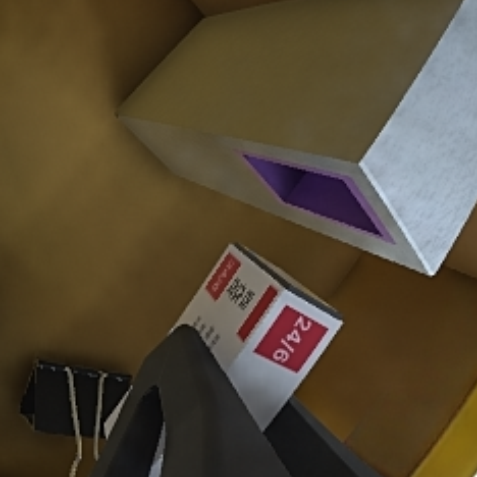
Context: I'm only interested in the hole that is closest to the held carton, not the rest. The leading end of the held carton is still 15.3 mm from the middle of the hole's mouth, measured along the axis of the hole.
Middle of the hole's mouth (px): [308, 192]
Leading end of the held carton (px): [284, 275]
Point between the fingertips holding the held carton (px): [201, 358]
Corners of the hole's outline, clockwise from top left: [241, 154], [342, 179], [383, 237], [283, 201]
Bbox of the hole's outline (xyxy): [241, 154, 383, 237]
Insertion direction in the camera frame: [0.63, -0.74, 0.21]
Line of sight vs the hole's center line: 73°
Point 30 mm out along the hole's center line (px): [212, 315]
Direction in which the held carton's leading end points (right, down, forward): [0.55, -0.83, 0.05]
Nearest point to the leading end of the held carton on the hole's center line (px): [261, 254]
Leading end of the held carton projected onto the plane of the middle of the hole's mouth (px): [329, 215]
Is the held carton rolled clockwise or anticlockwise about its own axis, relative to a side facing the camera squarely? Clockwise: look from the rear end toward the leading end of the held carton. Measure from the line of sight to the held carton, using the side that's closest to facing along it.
Clockwise
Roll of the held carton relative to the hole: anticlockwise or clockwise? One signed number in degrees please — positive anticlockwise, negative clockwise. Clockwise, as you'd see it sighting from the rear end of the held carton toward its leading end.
12
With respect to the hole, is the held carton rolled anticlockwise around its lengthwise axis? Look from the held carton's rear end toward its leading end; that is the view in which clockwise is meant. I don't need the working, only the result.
Yes
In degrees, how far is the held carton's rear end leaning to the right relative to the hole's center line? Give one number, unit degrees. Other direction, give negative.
4
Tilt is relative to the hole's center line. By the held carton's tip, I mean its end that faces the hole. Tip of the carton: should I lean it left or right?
Right.
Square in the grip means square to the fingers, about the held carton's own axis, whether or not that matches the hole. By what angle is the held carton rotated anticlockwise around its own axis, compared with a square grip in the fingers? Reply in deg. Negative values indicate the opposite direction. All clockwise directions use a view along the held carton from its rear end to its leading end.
1
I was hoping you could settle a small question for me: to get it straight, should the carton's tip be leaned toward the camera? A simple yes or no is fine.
No
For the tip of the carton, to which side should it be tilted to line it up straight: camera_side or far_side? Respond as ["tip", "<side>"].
["tip", "far_side"]
